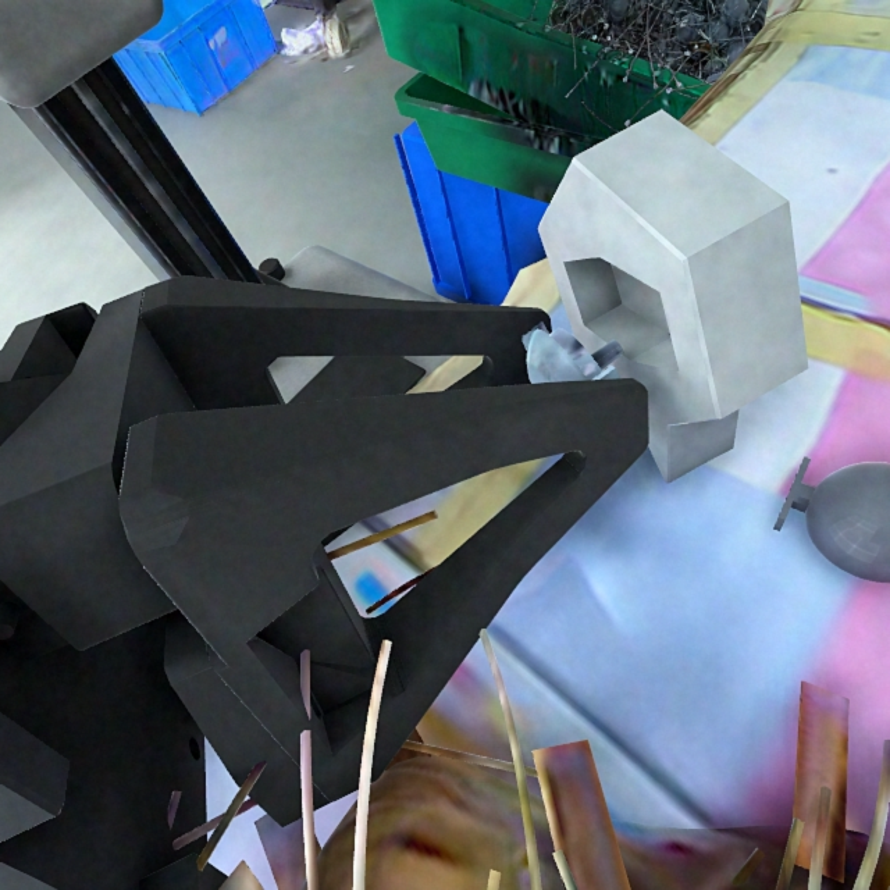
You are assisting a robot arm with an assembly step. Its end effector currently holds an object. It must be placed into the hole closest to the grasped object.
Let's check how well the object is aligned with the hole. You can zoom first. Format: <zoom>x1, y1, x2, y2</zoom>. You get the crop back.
<zoom>480, 240, 760, 520</zoom>
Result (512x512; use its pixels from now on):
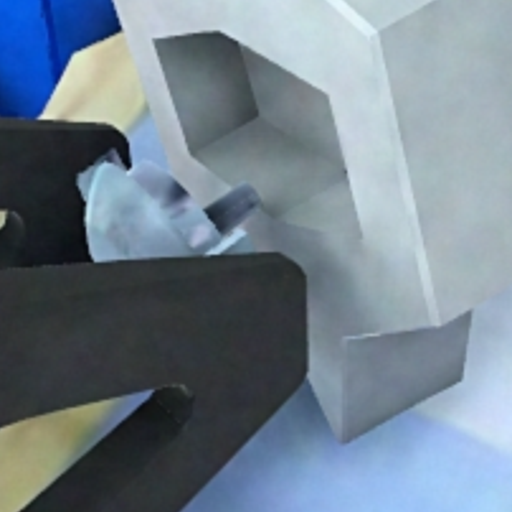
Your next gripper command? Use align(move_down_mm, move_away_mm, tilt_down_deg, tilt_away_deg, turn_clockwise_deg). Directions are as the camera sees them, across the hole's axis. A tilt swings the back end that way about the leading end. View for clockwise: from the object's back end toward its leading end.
align(-6.2, -2.2, -7, -6, 0)
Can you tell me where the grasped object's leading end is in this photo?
(252, 194)
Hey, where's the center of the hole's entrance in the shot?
(247, 129)
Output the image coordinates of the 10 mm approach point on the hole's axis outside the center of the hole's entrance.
(166, 175)
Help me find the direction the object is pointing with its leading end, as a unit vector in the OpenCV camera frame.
[0.80, -0.59, -0.06]
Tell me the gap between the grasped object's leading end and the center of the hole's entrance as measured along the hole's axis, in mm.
2 mm
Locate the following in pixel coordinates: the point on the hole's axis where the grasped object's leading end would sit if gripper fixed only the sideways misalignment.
(231, 139)
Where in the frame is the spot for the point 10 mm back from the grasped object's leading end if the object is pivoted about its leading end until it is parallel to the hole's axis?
(173, 239)
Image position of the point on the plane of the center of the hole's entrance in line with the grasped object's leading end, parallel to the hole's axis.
(268, 185)
